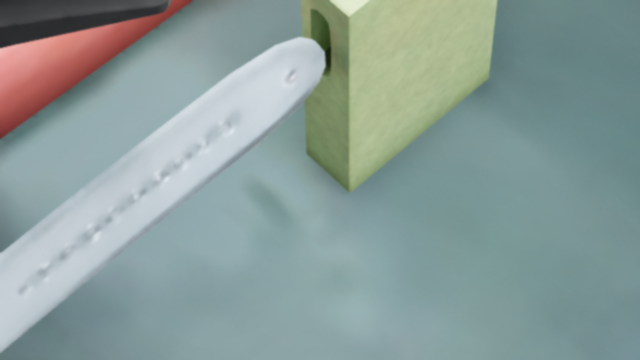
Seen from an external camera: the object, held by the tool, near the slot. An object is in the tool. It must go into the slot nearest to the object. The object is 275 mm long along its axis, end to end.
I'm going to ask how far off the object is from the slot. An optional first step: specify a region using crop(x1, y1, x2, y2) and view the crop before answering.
crop(80, 0, 430, 350)
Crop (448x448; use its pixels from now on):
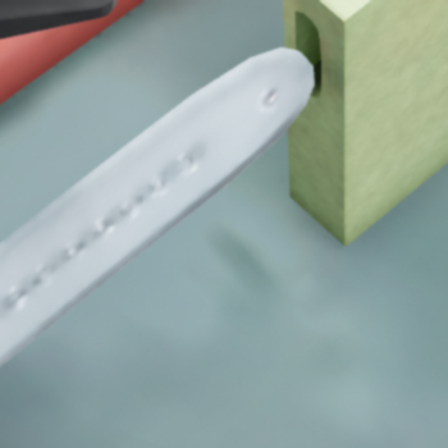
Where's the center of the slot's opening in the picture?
(308, 56)
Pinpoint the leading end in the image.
(309, 64)
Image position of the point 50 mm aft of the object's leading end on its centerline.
(101, 225)
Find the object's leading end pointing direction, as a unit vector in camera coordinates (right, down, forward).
[0.73, -0.59, 0.35]
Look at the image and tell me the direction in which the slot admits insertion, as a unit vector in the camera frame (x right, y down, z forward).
[0.73, -0.59, 0.34]
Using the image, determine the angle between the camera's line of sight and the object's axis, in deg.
67 degrees
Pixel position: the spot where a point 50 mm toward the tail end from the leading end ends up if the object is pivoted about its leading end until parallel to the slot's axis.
(101, 227)
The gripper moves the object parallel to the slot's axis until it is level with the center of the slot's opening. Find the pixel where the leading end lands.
(317, 57)
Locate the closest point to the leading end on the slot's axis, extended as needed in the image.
(300, 63)
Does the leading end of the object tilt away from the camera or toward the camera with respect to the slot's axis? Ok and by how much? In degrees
Away, 1 degree
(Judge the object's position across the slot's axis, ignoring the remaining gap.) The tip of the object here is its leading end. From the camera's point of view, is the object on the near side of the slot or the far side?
The near side.
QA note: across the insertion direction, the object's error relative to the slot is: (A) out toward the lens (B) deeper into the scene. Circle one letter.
A
